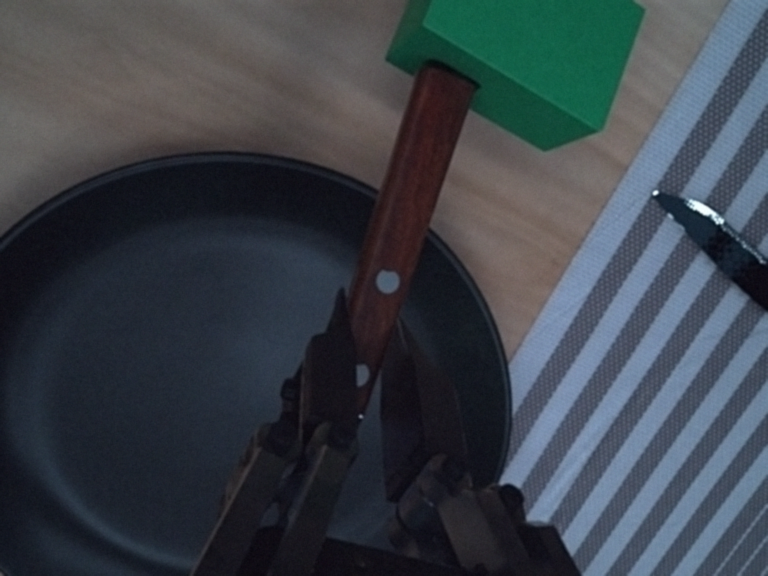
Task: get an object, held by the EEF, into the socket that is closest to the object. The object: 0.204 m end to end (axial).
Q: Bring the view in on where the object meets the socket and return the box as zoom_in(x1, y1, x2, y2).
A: zoom_in(330, 0, 620, 290)
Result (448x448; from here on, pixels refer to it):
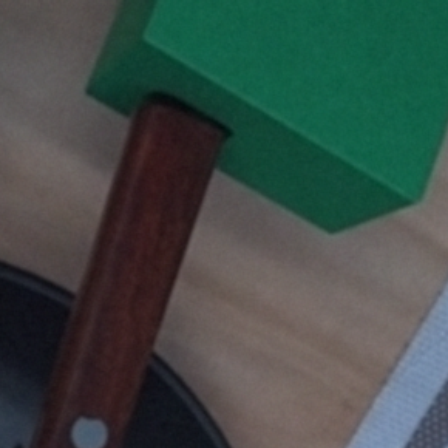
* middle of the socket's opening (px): [184, 119]
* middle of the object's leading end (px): [178, 119]
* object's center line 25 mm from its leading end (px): [138, 245]
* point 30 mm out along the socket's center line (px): [127, 261]
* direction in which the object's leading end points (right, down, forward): [0.30, -0.95, 0.09]
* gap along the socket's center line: 1.3 mm
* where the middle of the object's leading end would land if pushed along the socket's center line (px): [181, 112]
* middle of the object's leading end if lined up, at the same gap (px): [182, 125]
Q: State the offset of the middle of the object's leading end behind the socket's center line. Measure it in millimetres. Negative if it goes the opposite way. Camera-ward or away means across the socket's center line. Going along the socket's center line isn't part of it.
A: -1.8
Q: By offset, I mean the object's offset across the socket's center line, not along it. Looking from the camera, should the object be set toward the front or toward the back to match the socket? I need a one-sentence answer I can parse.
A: It should be set toward the back.
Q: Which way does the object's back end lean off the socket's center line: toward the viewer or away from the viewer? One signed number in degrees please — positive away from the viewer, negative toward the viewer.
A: +4
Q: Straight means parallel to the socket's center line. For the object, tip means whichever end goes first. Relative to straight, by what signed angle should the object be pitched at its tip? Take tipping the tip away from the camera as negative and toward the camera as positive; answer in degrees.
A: -4°
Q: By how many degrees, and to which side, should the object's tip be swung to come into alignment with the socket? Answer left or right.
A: 4 degrees, right
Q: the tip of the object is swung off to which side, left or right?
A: left
